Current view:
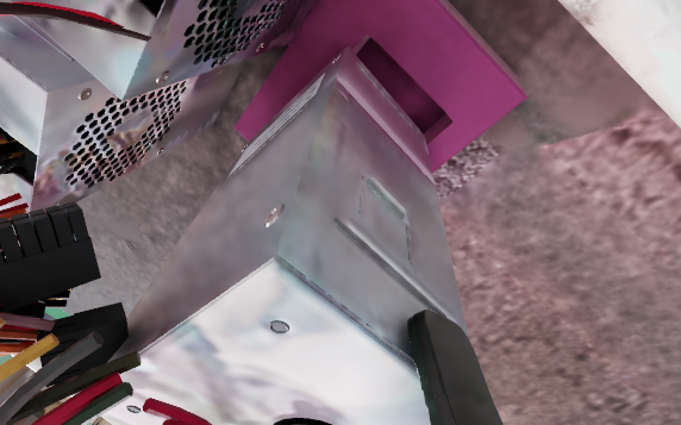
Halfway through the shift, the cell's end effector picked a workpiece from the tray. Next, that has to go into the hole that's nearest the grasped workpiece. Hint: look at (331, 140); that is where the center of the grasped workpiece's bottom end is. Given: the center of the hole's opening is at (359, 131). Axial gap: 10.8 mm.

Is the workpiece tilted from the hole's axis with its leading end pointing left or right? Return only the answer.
Left

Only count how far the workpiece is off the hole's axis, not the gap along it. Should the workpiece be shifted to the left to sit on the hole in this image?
No

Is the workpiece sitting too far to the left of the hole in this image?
Yes

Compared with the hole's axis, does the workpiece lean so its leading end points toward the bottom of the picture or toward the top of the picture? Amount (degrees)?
Up, 4°

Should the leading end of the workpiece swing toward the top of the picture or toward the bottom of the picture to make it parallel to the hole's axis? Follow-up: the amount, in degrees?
Down, 4°

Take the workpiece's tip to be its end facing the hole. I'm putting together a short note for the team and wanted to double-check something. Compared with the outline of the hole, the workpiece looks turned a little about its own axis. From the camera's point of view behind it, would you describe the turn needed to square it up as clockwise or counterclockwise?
Counterclockwise

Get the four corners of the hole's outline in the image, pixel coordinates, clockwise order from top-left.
(366, 32), (454, 121), (353, 207), (280, 140)

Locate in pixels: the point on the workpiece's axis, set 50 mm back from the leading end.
(319, 187)

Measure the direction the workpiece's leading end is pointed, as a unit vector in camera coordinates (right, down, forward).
[0.09, -0.58, 0.81]

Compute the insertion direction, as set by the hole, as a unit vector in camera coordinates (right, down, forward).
[0.29, -0.51, 0.81]

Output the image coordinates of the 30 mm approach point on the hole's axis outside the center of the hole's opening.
(345, 151)

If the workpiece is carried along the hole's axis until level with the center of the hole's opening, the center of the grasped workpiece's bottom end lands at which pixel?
(337, 133)

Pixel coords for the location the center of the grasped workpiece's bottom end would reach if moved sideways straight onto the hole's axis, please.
(354, 138)
